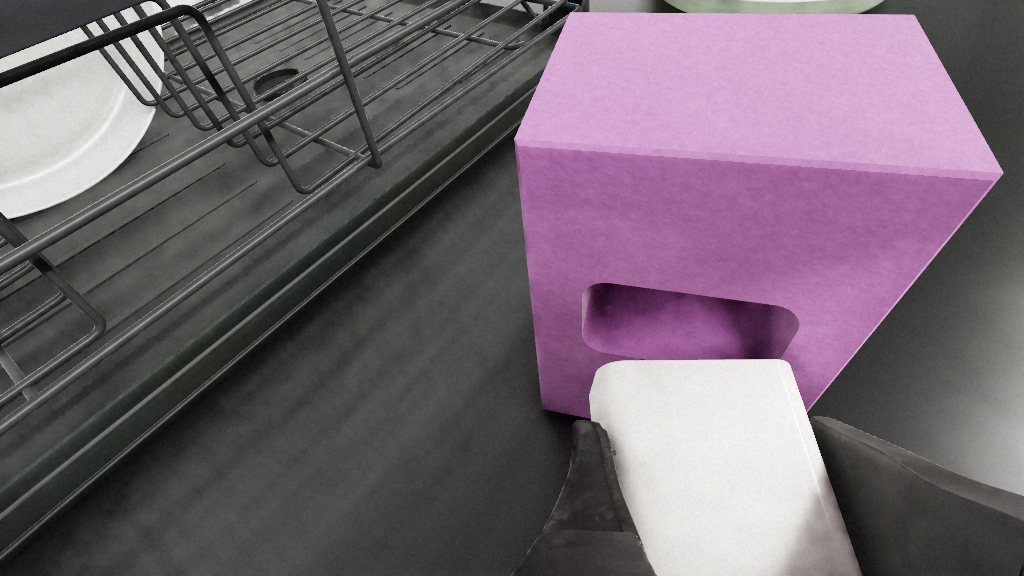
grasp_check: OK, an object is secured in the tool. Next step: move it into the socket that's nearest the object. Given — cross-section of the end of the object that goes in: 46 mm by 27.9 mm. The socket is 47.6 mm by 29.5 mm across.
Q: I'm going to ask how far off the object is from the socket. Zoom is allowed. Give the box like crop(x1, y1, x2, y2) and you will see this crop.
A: crop(520, 136, 960, 576)
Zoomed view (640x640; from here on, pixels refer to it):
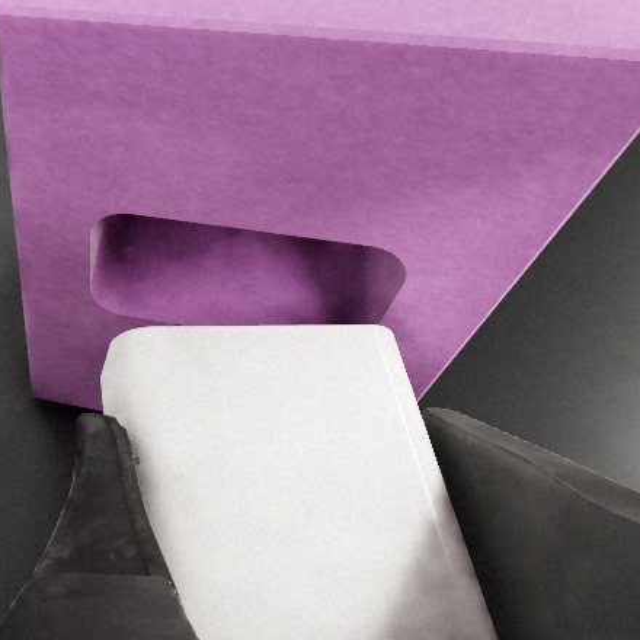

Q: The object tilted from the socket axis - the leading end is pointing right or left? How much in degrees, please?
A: Left, 13°

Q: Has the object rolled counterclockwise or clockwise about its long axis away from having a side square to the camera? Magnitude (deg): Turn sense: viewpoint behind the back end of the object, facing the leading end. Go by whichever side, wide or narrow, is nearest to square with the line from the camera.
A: Clockwise, 19°

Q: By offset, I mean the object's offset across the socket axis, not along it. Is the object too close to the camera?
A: No.

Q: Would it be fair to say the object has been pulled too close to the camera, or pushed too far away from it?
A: pushed

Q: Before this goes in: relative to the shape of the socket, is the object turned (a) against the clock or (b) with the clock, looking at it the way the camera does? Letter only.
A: b

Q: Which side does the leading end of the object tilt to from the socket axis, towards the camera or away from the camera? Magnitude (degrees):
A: Towards, 9°

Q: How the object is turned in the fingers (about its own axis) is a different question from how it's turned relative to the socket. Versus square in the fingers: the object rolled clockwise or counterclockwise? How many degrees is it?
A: 0°
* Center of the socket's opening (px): (232, 285)
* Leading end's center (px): (237, 358)
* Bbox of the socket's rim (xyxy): [89, 213, 403, 349]
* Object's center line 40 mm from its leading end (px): (291, 624)
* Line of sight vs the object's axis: 69°
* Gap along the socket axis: 6.7 mm
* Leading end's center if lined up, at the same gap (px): (230, 318)
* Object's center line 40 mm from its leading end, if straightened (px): (224, 609)
